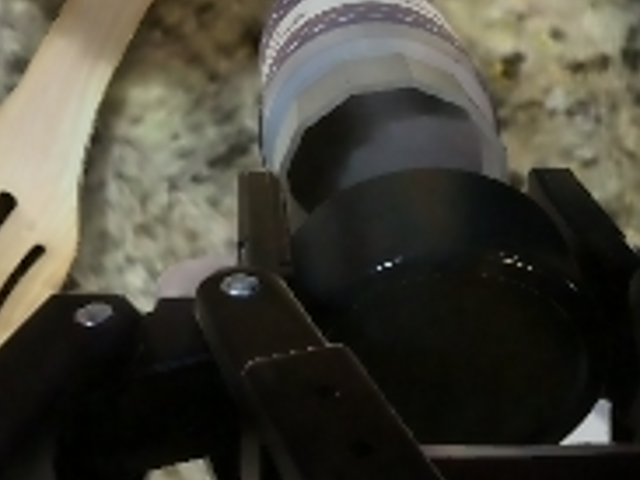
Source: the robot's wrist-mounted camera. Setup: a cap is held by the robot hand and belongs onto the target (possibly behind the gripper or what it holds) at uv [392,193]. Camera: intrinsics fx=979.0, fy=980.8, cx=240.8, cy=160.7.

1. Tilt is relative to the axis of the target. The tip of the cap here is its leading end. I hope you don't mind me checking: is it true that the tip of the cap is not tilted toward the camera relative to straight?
No
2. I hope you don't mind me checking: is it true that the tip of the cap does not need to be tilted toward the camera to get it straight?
Yes
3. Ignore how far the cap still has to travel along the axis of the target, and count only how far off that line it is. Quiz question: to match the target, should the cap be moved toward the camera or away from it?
Toward it
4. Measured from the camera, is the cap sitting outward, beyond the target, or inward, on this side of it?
Outward
